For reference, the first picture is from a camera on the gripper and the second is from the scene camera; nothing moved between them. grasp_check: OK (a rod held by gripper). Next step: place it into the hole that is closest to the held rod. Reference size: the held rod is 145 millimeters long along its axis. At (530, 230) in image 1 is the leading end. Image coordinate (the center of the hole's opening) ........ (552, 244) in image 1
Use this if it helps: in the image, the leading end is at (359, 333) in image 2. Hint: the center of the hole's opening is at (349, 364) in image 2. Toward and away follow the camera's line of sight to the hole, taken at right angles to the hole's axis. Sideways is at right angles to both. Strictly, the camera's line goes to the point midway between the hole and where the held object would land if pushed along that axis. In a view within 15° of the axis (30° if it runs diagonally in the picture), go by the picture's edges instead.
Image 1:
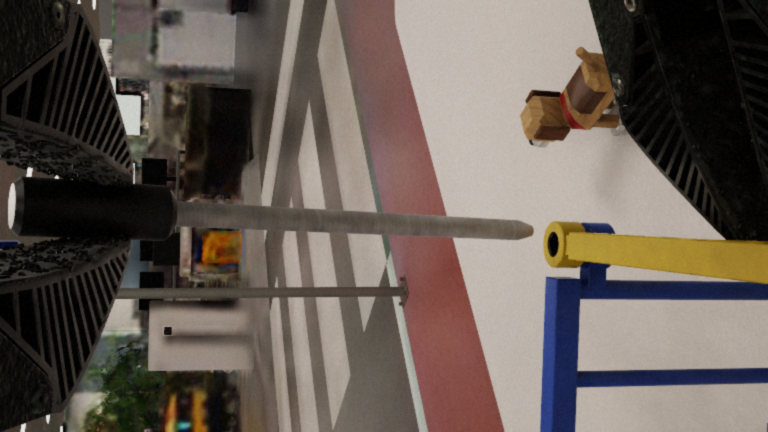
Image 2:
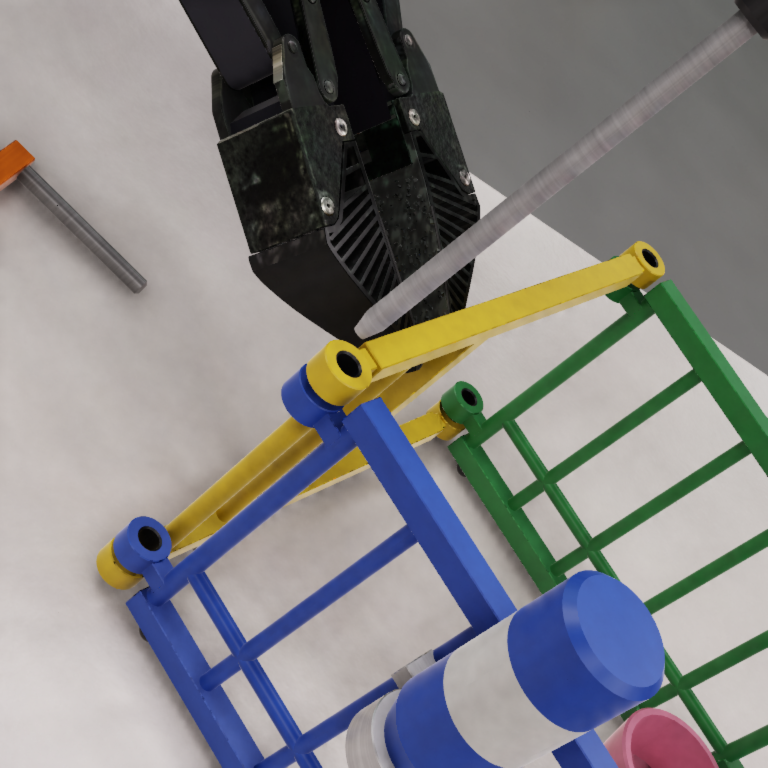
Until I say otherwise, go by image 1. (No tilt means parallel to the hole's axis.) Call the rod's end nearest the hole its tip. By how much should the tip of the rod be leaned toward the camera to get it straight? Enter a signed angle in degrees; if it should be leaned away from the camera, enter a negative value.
16°
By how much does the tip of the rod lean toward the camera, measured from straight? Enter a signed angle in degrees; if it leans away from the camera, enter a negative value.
-16°
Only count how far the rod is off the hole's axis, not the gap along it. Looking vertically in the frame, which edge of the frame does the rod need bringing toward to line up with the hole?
The bottom edge
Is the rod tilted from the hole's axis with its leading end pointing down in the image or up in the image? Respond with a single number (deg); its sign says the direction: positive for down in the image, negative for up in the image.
+1
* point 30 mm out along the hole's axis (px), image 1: (459, 242)
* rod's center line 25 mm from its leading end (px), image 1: (462, 227)
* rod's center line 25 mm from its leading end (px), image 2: (439, 268)
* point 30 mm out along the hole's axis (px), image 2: (429, 293)
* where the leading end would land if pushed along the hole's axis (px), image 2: (340, 350)
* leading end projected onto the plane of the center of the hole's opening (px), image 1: (553, 231)
